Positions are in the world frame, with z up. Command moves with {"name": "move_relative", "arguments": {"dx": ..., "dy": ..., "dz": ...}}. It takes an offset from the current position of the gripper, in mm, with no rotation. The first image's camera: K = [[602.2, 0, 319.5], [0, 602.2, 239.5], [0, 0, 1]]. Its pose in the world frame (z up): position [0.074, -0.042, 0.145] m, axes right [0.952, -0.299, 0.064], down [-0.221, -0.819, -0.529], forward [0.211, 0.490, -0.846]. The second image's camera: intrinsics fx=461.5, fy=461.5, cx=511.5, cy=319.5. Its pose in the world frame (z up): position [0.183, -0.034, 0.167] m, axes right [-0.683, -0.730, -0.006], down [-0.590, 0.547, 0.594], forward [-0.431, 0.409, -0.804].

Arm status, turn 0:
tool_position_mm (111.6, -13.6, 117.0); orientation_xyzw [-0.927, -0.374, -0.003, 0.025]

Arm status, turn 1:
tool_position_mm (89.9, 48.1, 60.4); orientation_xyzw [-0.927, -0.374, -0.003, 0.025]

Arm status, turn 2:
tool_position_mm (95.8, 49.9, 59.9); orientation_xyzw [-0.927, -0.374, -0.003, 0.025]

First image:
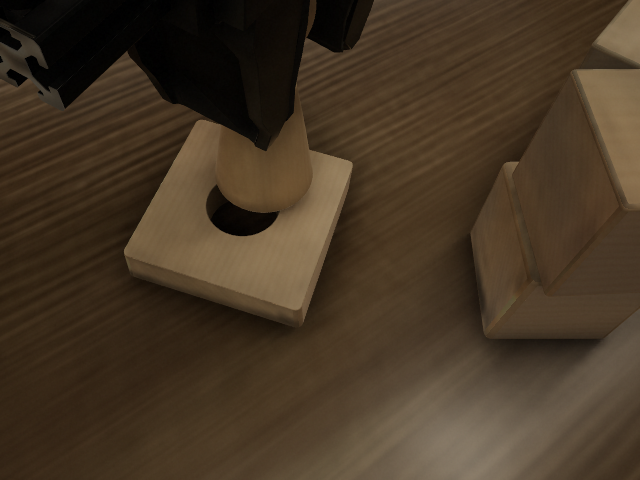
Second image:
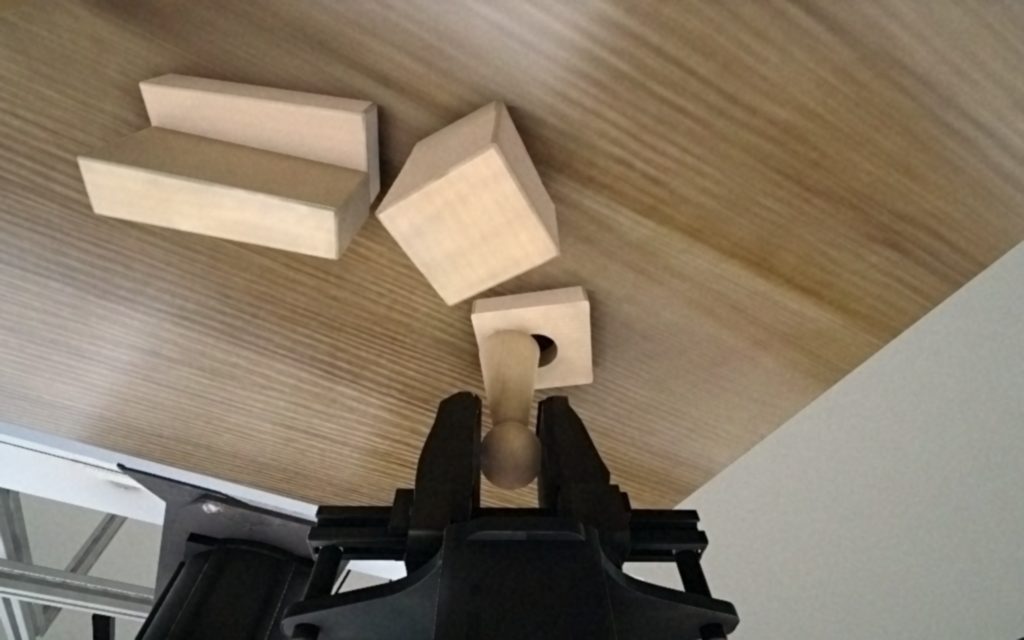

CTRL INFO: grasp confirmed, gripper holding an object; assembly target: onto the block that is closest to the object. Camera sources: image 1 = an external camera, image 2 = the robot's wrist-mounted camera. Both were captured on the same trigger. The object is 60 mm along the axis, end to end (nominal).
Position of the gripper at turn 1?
(89.9, 48.1, 60.4)
